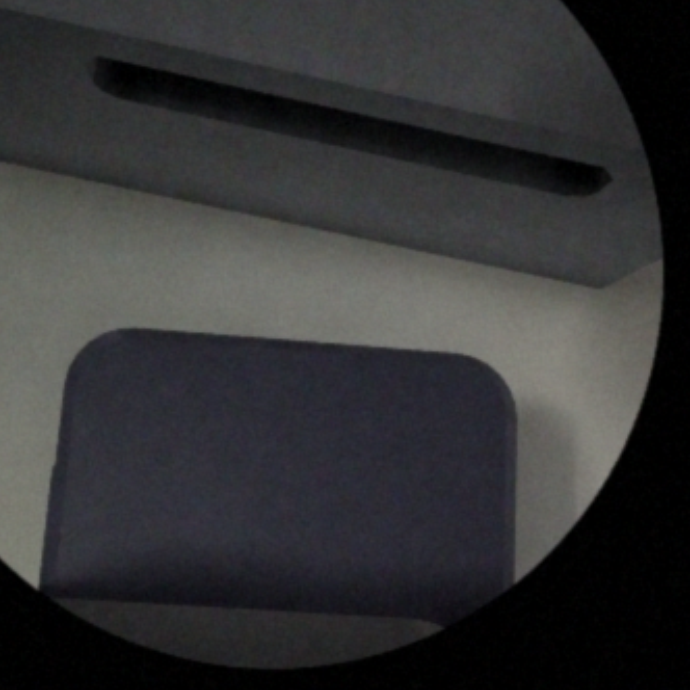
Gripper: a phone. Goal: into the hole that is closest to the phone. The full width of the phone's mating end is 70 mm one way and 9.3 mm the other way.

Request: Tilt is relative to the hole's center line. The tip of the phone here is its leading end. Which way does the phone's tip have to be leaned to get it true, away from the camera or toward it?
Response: Toward
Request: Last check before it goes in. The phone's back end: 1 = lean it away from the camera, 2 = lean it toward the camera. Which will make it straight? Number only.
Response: 1
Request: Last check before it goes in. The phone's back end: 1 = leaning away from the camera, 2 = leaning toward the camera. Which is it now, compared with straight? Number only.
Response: 2
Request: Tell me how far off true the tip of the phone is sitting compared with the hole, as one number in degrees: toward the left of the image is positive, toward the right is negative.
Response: 8°
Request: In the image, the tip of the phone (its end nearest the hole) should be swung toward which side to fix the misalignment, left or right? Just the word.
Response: right
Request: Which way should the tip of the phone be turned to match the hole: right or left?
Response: Right
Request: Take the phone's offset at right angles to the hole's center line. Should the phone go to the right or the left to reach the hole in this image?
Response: The right
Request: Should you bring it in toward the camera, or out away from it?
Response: In toward the camera
